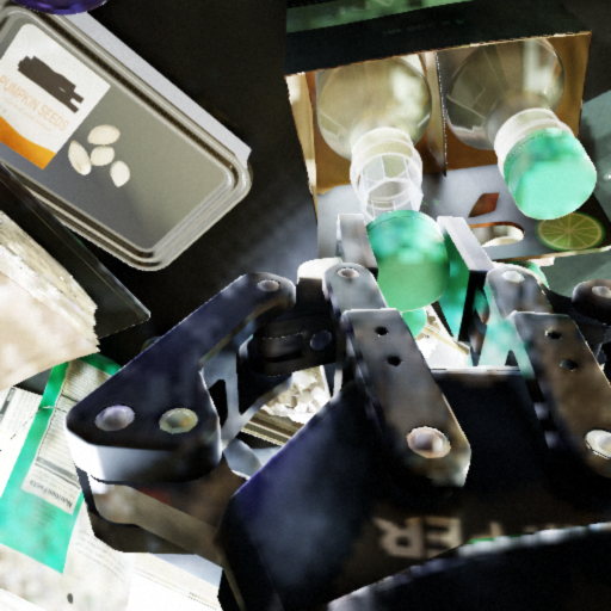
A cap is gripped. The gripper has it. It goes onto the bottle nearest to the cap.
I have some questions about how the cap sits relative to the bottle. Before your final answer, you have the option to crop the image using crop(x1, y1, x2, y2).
crop(320, 110, 520, 310)
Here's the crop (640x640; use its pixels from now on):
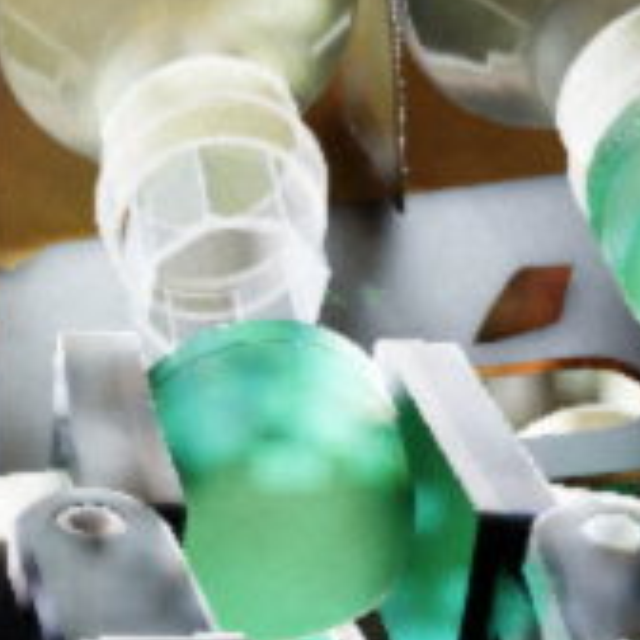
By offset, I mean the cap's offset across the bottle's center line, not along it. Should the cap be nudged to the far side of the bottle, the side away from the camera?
Yes
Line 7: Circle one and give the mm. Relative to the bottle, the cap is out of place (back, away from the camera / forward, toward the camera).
Forward, toward the camera, 2.3 mm
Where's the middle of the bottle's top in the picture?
(230, 297)
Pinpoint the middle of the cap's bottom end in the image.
(253, 425)
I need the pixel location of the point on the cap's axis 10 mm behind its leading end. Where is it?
(266, 496)
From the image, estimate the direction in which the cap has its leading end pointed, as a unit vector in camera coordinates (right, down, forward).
[0.00, -0.72, 0.69]
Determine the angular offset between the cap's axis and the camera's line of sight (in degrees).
41 deg
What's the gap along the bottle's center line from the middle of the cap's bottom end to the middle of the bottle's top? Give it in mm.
24.0 mm
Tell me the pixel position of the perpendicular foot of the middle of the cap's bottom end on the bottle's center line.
(257, 443)
